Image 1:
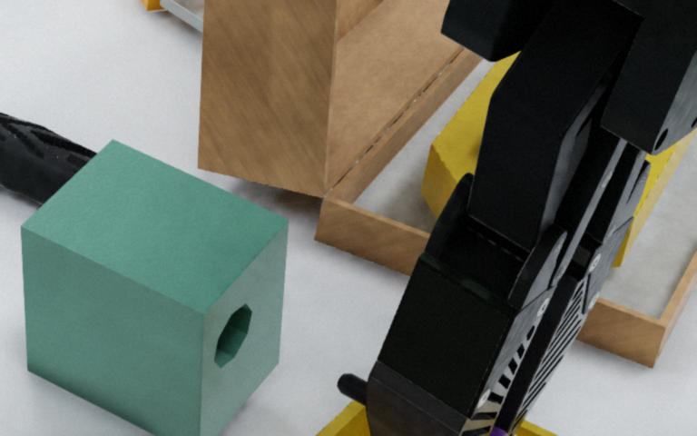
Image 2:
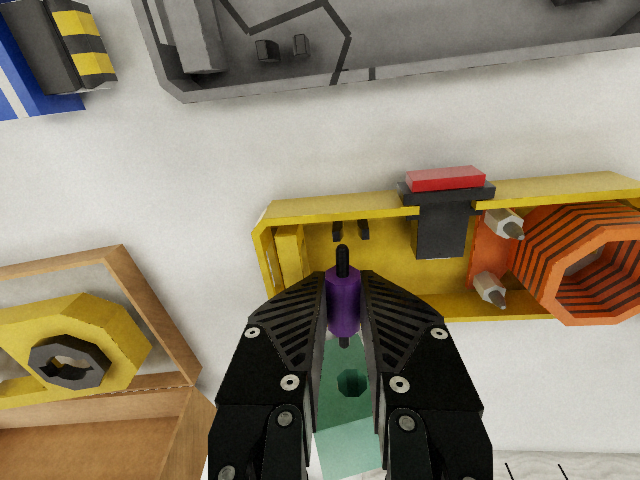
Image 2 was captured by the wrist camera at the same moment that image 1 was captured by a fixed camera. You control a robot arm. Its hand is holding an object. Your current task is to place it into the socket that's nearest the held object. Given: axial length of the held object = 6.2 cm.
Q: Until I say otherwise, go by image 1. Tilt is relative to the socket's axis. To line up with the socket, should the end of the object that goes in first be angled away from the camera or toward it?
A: toward

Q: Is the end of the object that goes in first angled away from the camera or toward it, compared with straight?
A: away

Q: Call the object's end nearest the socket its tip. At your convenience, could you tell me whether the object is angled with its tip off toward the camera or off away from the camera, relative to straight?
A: Away

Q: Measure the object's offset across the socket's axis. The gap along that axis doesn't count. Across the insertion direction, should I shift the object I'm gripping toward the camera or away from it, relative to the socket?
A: I should shift it toward the camera.

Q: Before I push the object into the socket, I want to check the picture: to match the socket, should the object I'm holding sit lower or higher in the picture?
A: lower

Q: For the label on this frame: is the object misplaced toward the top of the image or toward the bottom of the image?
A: Top

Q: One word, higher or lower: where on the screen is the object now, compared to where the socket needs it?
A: higher

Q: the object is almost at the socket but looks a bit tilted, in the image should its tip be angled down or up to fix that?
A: its tip should be angled down.

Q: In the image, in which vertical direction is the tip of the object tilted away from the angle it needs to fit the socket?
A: Up

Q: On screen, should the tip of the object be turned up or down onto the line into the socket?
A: down
